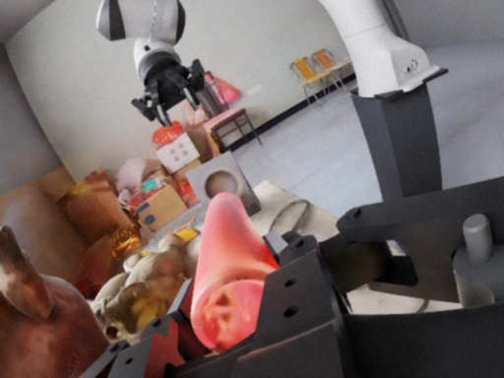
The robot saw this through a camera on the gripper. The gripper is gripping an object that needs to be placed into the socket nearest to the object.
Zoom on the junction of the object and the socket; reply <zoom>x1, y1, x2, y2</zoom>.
<zoom>170, 140, 320, 290</zoom>
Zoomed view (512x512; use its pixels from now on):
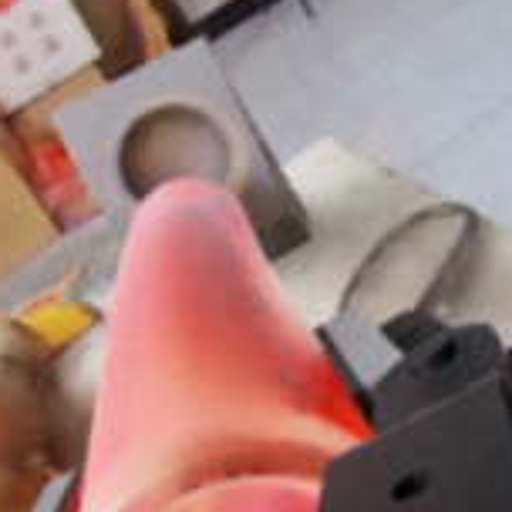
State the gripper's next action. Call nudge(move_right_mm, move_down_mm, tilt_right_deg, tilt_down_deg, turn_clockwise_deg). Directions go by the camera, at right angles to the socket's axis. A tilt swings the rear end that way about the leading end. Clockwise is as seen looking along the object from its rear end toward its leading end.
nudge(-6.1, -22.1, -4, -2, 0)
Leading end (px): (190, 236)
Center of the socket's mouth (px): (171, 163)
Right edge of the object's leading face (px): (250, 235)
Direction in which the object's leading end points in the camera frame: [-0.14, -0.10, 0.99]
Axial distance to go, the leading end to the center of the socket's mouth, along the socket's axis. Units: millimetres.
Unclear when looking along the axis: about 6 to 33 mm. A look from the side would help.
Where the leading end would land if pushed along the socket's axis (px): (191, 231)
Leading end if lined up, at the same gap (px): (169, 165)
